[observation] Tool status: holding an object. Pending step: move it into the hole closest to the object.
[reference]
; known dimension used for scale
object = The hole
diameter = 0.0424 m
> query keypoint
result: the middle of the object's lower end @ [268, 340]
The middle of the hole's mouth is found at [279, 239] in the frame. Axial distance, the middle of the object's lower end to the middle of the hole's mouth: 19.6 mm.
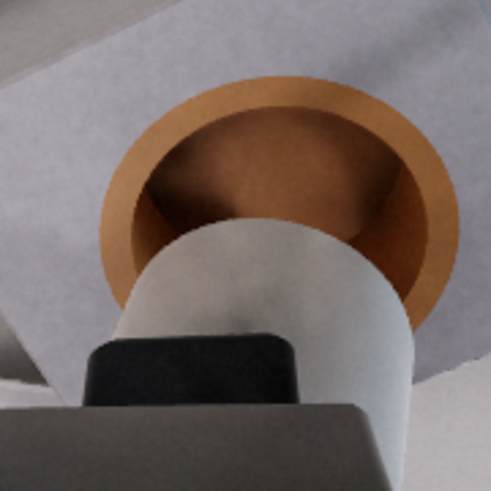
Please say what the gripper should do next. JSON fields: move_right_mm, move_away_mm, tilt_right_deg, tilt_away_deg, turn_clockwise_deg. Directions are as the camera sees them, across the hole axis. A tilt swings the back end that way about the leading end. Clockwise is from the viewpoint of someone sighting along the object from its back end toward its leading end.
{"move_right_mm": 2.7, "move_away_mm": -3.5, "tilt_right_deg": 11, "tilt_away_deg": 1, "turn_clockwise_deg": 0}
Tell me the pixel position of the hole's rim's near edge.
[268, 106]
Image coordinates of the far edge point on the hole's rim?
[289, 361]
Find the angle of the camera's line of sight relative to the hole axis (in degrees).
31 degrees
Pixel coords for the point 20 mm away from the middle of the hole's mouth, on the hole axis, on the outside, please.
[287, 318]
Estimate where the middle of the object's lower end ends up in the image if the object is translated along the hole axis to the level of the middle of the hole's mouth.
[262, 261]
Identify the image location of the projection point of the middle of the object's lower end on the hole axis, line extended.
[287, 316]
